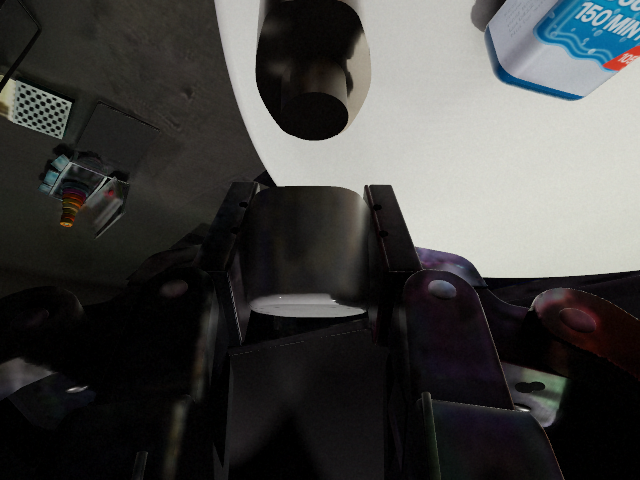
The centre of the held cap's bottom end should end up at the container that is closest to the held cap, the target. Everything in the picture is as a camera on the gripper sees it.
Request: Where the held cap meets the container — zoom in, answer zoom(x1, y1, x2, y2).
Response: zoom(170, 10, 500, 340)
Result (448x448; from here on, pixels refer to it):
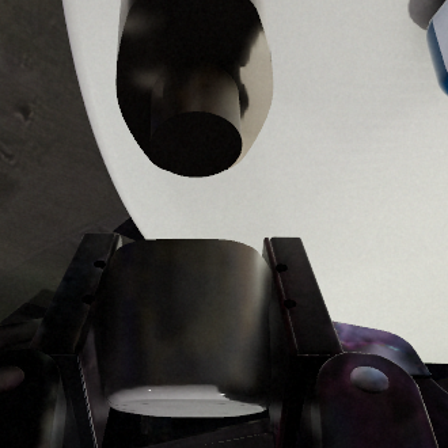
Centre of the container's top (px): [197, 147]
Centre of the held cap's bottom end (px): [191, 288]
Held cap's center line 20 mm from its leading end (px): [190, 392]
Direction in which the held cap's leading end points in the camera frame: [0.00, -0.96, 0.28]
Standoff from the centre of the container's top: 0.0257 m
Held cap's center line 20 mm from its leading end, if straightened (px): [192, 389]
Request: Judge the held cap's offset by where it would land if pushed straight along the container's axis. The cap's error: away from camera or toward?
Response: Away from the camera.
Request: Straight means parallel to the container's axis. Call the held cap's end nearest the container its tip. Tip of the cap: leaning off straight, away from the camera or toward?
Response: Toward
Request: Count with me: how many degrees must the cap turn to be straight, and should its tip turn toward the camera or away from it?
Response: 7 degrees, away from the camera.
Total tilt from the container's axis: 7 degrees
